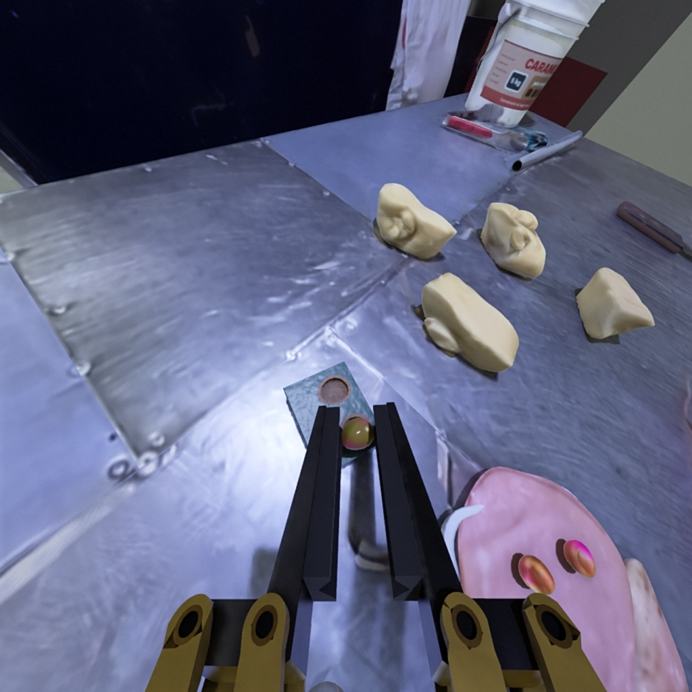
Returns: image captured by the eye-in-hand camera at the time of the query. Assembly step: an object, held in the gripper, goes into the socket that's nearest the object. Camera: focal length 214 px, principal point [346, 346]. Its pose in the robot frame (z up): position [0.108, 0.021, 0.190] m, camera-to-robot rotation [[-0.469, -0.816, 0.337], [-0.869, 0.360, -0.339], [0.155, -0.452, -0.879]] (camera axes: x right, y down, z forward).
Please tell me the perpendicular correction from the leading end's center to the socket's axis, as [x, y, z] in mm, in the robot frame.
[2.1, -5.8, 0.0]
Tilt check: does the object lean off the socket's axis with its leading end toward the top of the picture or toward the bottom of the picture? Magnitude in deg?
Down, 6°
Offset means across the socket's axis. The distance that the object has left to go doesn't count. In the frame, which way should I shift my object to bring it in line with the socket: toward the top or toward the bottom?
top
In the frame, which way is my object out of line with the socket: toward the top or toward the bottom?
bottom
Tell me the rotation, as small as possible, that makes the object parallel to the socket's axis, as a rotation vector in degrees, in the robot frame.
[-5, -5, 0]
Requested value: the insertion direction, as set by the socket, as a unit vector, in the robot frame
[0.00, 0.00, -1.00]
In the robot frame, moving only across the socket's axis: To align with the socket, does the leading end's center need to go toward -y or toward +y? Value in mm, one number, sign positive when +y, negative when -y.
-5.8
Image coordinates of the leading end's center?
[356, 435]
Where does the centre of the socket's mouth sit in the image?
[355, 431]
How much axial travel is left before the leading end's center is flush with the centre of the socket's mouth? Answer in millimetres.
Hard to tell when looking along the axis: roughly 16 to 34 mm. A look from the side would help.
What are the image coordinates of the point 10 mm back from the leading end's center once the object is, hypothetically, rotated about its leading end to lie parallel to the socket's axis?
[360, 433]
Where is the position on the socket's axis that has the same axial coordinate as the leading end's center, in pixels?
[363, 426]
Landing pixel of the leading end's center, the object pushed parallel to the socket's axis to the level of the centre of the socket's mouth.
[349, 438]
